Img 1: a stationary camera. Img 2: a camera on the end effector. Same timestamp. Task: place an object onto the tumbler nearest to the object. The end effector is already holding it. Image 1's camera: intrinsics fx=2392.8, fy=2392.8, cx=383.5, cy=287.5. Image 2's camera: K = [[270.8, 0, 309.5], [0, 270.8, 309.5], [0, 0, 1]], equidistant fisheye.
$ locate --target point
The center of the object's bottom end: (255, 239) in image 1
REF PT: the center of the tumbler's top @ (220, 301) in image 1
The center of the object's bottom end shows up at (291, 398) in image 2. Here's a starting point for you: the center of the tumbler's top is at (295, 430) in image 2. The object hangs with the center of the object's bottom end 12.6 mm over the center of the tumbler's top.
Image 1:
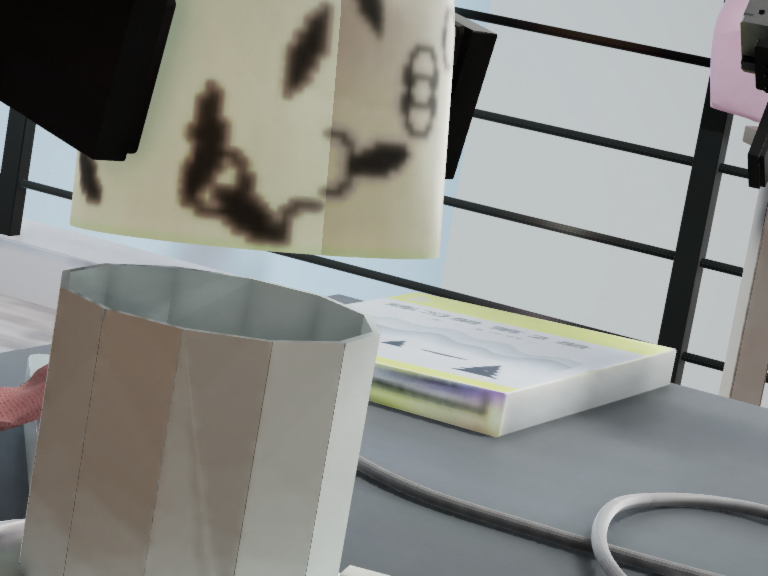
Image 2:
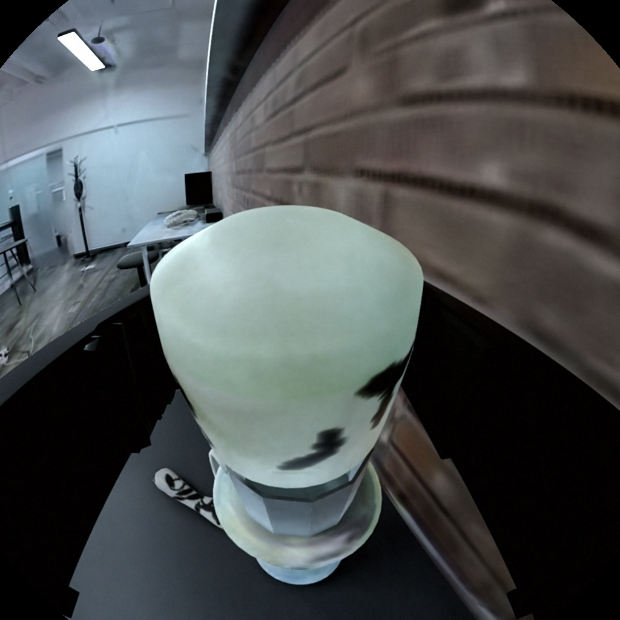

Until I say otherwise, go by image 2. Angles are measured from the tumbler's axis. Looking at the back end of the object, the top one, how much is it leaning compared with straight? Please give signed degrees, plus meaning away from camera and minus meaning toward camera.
-8°
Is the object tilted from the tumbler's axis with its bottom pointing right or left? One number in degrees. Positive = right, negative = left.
1
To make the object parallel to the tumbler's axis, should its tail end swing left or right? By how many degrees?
right, 1 deg
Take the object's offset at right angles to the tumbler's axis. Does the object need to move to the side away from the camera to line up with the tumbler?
No
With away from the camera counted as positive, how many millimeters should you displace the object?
-5.1 mm
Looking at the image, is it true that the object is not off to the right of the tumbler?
Yes
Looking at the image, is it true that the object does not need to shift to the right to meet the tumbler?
No
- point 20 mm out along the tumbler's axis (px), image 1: (238, 192)
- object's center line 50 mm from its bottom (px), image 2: (286, 269)
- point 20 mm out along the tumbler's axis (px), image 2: (295, 394)
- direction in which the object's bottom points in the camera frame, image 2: [-0.02, 0.80, 0.60]
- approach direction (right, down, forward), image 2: [-0.03, 0.87, 0.49]
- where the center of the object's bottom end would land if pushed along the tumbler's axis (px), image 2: (292, 419)
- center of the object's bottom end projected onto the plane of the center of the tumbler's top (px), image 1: (244, 308)
